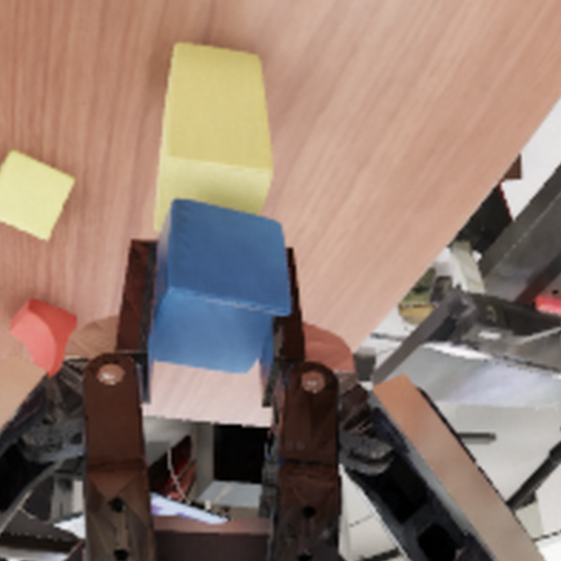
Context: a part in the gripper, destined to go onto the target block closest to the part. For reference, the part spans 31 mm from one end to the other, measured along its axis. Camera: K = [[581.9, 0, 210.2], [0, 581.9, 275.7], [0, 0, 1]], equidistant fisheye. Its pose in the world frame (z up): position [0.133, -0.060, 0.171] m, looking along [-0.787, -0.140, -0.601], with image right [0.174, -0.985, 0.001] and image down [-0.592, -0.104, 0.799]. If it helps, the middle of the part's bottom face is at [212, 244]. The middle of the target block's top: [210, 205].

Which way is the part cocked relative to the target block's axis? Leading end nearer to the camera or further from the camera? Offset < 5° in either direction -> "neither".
neither
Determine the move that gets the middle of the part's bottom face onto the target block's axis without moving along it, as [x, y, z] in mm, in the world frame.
[7.1, 1.5, 0.0]
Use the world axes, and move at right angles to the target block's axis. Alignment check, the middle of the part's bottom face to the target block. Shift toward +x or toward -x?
+x
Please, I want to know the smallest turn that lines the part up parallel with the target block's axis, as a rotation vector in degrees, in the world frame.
[1, -3, 0]
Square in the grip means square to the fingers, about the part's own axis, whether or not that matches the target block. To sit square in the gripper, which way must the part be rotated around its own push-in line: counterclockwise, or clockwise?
It must be rotated counterclockwise, by 14 degrees.
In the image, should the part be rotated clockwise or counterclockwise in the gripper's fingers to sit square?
counterclockwise
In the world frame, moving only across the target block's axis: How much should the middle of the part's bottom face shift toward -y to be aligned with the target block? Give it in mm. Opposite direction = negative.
-2
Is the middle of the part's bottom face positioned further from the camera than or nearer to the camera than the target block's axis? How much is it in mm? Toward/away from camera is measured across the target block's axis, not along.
further, 7 mm
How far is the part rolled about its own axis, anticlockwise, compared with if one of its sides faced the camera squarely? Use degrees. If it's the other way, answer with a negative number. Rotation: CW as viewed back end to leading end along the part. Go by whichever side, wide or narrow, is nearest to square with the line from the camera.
-18
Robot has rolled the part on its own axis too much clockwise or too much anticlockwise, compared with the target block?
clockwise
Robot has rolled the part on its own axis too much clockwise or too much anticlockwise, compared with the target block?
clockwise
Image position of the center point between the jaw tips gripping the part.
[210, 266]
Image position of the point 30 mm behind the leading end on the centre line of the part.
[211, 335]
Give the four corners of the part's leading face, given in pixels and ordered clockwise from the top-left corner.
[173, 192], [284, 219], [244, 288], [146, 268]
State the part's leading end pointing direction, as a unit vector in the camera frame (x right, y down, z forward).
[0.00, -0.76, 0.65]
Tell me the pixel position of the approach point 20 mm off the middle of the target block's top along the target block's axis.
[211, 263]
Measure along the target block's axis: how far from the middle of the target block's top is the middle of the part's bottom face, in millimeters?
8 mm
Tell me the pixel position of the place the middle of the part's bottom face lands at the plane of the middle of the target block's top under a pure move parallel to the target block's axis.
[211, 223]
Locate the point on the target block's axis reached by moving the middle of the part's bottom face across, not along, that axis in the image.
[210, 227]
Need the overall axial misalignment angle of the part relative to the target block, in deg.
3°
